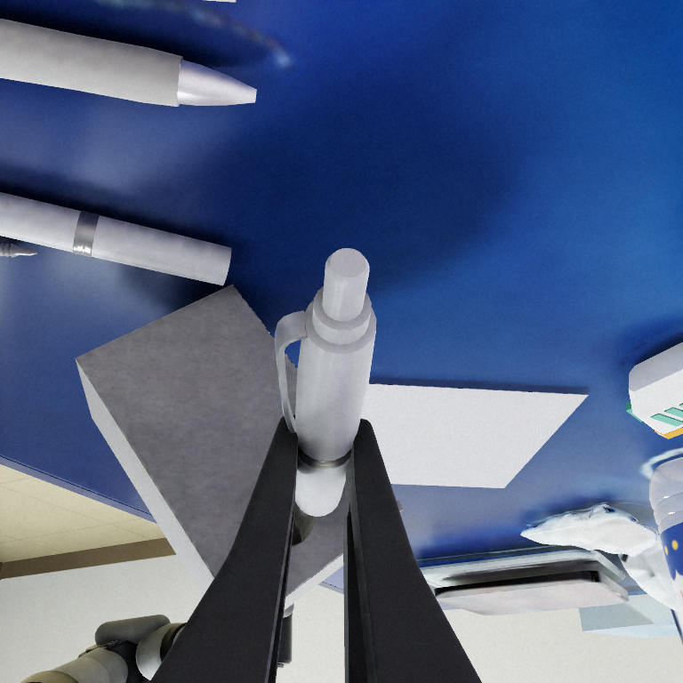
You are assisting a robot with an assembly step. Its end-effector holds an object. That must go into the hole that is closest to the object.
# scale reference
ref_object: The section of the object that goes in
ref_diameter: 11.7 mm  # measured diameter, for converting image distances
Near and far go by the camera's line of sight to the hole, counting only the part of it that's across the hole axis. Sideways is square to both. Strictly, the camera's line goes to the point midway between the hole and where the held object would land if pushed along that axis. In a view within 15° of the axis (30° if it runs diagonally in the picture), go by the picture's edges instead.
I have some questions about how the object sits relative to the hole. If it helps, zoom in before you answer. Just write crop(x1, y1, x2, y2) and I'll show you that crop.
crop(220, 420, 380, 580)
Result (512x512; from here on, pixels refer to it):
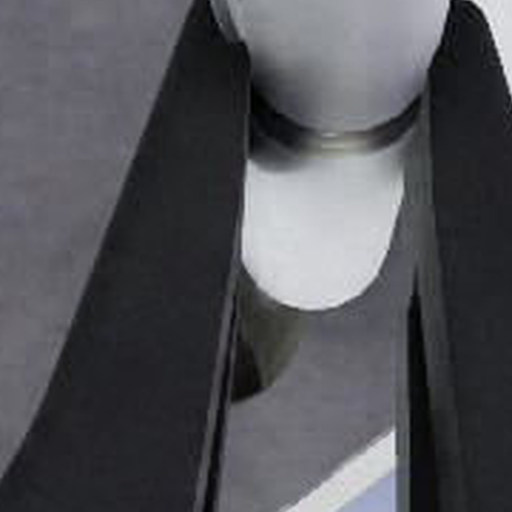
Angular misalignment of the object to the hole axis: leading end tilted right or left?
Right
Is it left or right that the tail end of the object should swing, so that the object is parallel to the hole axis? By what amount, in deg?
6° right
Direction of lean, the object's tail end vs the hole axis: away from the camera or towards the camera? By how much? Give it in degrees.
6° towards
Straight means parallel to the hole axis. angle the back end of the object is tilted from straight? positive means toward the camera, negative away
+6°
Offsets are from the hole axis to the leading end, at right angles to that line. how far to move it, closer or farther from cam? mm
closer, 2 mm
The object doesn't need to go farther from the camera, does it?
No, it doesn't.
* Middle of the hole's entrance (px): (213, 311)
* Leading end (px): (313, 234)
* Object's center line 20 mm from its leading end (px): (322, 152)
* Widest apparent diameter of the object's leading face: 151 px
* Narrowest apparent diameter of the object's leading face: 147 px
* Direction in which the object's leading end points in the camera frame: [-0.06, 0.47, 0.88]
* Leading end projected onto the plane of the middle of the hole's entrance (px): (271, 313)
